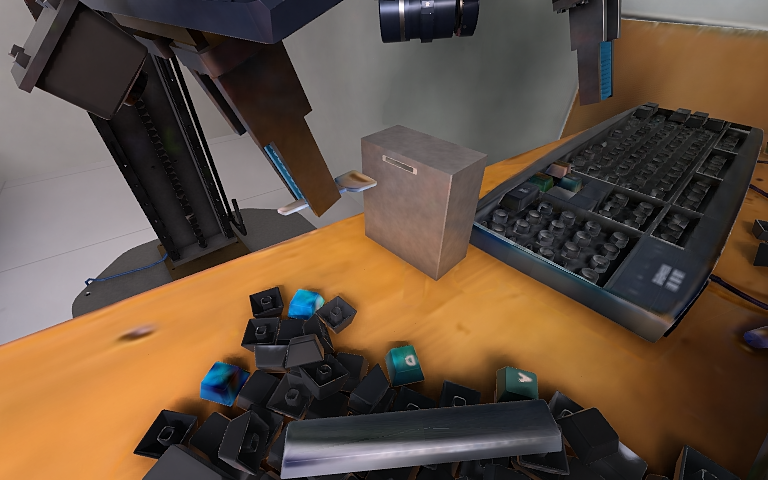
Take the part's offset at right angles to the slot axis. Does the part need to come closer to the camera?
Yes.

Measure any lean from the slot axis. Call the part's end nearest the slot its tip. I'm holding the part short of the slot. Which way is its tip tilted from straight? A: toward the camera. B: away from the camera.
B

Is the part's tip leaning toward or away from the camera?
It's leaning away from the camera.

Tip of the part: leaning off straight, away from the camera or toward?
Away
